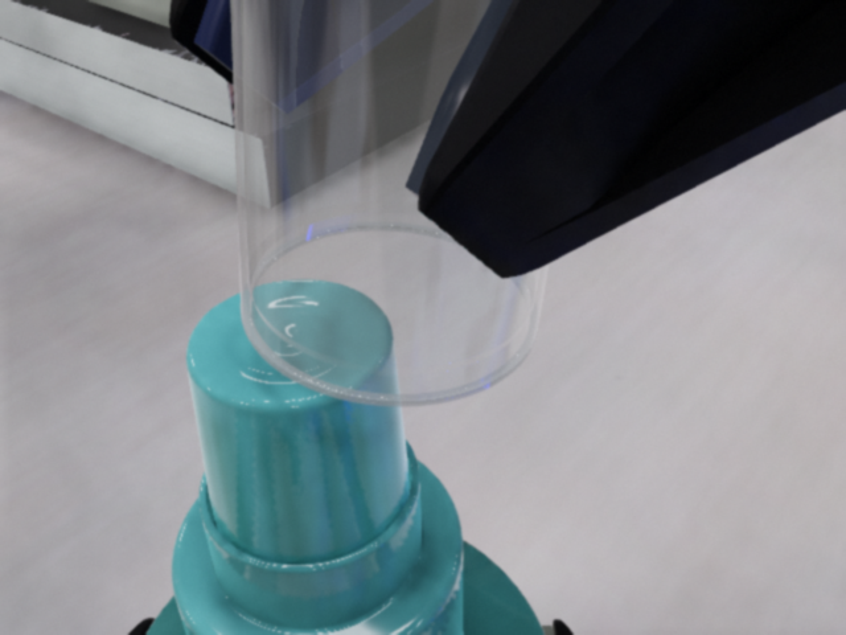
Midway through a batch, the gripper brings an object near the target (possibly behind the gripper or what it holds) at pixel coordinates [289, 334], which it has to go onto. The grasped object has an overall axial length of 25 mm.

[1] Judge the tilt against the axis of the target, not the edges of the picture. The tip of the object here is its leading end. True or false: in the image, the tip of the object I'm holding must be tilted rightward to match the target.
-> True

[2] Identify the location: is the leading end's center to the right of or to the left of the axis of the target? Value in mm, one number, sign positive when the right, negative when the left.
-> 7.2

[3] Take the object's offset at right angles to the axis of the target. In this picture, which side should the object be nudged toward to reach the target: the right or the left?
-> It should be nudged toward the left.

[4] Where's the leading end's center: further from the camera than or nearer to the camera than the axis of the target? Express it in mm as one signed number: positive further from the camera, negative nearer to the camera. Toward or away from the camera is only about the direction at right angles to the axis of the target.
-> 0.3

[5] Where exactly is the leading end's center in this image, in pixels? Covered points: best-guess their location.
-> (391, 304)

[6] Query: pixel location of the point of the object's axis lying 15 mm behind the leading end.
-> (406, 98)

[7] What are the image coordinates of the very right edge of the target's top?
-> (394, 326)

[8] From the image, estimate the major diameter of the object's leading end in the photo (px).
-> 298

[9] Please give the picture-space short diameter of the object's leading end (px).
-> 178

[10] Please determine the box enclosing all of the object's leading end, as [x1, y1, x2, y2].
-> [241, 226, 537, 407]

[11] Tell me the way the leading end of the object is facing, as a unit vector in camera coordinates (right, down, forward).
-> [-0.08, 0.79, 0.61]

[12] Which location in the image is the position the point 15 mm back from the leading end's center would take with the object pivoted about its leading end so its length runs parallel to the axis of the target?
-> (385, 98)

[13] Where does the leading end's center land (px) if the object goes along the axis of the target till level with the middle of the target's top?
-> (391, 324)

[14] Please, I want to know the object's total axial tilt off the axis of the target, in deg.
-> 5
